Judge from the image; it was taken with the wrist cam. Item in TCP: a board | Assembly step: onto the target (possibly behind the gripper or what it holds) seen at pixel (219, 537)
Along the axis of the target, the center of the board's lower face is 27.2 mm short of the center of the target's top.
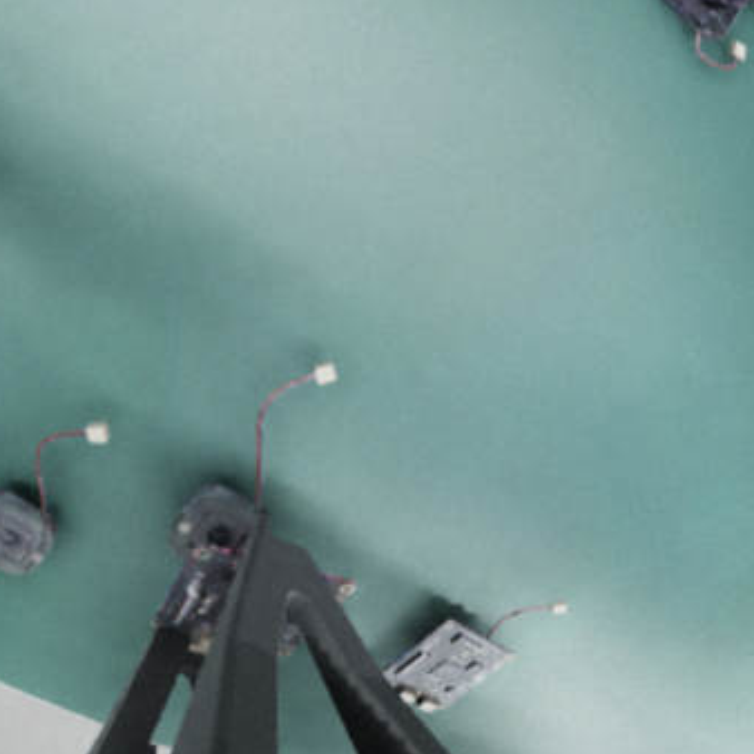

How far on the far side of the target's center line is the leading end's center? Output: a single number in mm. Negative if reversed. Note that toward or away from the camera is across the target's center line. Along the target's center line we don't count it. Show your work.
Leading end at (248, 602), target at (219, 537)
Gap along the axis ≈ 27.2 mm
Pushed straight on, it lands at (247, 531)
Its miss has a component of 6.2 px nearer to the camera
Scale that way ≈ 2.8 px/mm
Offset = 6.2 / 2.8 = 2.2 mm
So: -2.2
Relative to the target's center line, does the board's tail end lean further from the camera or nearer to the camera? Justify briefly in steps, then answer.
Leading end at (248, 602)
10 mm back along its center line: (247, 639)
If it were straight, that would be at (249, 634)
The difference has a component of 5.9 px further from the camera
At about 2.83 px/mm, that's 5.9 / 2.83 = 2.1 mm
Its tail end leans asin(2.1 / 10) = 12° that way, so its leading end points nearer to the camera
So: further
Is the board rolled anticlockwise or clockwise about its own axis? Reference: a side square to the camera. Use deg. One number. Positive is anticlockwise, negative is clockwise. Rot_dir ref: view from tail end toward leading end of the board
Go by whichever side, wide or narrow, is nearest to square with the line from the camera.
-21
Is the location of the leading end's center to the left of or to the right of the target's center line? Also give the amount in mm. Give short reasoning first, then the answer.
Leading end at (248, 602), target at (219, 537)
Gap along the axis ≈ 27.2 mm
Pushed straight on, it lands at (247, 531)
Its miss has a component of 28.0 px to the right
Scale that way ≈ 3.63 px/mm
Offset = 28.0 / 3.63 = 7.7 mm
So: 7.7 mm right
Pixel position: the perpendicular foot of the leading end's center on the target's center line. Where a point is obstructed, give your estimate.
(216, 608)
